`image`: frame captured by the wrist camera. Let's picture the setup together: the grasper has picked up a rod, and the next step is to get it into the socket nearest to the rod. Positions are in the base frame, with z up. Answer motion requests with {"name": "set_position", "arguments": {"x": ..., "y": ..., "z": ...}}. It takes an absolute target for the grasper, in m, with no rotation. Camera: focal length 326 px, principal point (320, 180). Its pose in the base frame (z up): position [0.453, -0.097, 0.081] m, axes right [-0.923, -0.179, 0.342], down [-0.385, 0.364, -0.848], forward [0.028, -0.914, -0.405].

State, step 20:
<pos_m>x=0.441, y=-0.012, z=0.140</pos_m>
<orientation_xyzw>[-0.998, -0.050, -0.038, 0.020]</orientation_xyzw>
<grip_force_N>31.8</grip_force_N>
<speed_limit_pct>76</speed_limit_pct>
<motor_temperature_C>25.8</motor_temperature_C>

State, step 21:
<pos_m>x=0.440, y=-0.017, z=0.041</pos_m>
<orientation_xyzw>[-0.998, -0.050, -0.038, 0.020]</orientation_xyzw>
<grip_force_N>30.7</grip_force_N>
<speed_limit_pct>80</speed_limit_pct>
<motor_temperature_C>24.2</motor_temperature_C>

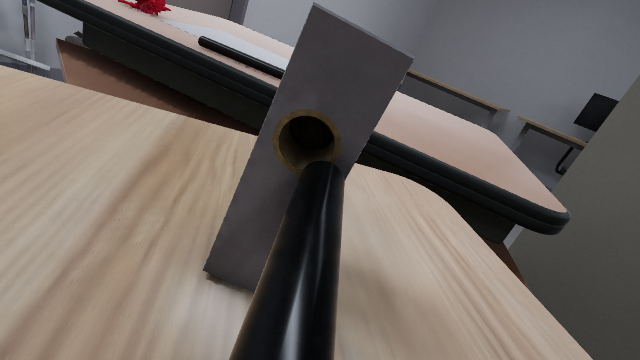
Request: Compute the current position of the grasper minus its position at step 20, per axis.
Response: x=-0.001, y=-0.005, z=-0.099
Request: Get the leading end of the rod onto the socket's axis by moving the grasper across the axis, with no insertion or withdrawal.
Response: {"name": "set_position", "arguments": {"x": 0.447, "y": -0.016, "z": 0.047}}
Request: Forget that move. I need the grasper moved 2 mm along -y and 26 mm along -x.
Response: {"name": "set_position", "arguments": {"x": 0.414, "y": -0.019, "z": 0.041}}
